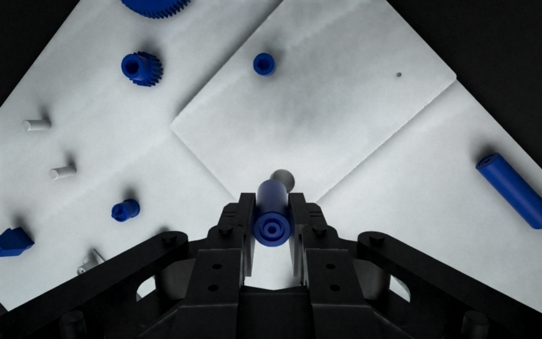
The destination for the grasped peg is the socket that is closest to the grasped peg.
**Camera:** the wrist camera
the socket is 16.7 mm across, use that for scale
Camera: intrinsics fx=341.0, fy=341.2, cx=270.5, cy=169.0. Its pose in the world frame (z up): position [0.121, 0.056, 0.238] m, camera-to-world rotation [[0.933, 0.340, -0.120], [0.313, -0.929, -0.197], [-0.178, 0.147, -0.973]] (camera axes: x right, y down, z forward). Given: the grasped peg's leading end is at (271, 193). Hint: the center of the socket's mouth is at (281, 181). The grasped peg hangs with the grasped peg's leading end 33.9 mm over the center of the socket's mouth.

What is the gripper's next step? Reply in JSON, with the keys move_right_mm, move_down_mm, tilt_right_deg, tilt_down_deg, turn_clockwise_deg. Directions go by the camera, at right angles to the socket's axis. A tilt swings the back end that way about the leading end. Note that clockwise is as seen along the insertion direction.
{"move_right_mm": 0.5, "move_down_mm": -0.1, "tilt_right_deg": -10, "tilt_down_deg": -6, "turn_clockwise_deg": 0}
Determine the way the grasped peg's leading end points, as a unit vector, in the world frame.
[-0.20, 0.04, -0.98]
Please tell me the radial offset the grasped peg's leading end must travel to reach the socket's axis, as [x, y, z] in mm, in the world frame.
[0.4, 0.2, 0.0]
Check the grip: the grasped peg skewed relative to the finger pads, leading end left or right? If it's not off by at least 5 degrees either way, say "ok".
ok
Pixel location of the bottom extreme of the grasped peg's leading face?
(271, 206)
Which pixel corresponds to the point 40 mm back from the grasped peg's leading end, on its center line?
(272, 221)
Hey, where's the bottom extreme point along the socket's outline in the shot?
(281, 194)
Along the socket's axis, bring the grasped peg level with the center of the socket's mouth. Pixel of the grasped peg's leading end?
(281, 181)
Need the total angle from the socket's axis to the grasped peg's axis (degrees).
12 degrees
